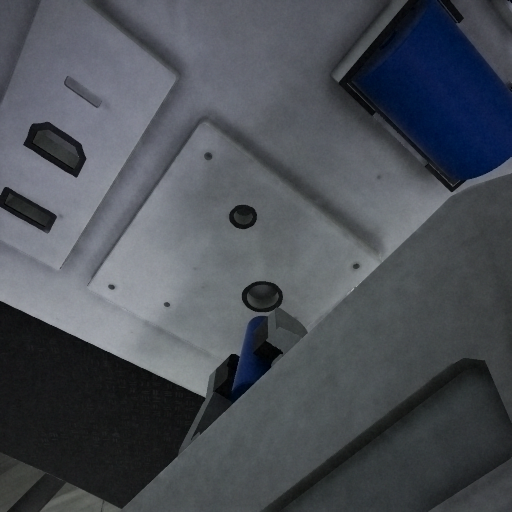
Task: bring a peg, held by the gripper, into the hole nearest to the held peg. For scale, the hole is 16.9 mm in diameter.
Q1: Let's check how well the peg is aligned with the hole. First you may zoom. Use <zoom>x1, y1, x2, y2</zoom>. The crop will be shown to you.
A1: <zoom>160, 260, 370, 470</zoom>
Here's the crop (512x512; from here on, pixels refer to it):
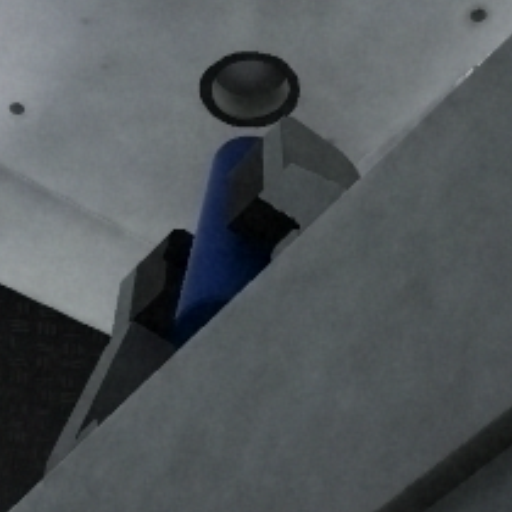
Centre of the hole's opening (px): (250, 90)
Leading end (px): (251, 170)
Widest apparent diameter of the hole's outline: 78 px
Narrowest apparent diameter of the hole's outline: 60 px
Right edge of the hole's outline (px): (289, 90)
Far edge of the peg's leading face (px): (250, 205)
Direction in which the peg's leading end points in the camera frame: [0.10, -0.33, 0.94]
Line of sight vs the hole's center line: 40°
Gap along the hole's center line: 24 mm
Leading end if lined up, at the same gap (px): (251, 170)
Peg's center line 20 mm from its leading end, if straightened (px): (252, 251)
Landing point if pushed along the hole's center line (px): (251, 91)
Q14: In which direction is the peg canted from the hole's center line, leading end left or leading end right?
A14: Right
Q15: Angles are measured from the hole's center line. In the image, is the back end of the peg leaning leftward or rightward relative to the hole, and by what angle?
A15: Leftward, 5°
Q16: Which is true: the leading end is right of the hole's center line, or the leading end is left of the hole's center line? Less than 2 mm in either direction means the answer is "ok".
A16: ok
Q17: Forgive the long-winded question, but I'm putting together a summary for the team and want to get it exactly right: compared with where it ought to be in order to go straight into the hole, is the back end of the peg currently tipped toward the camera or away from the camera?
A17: Toward
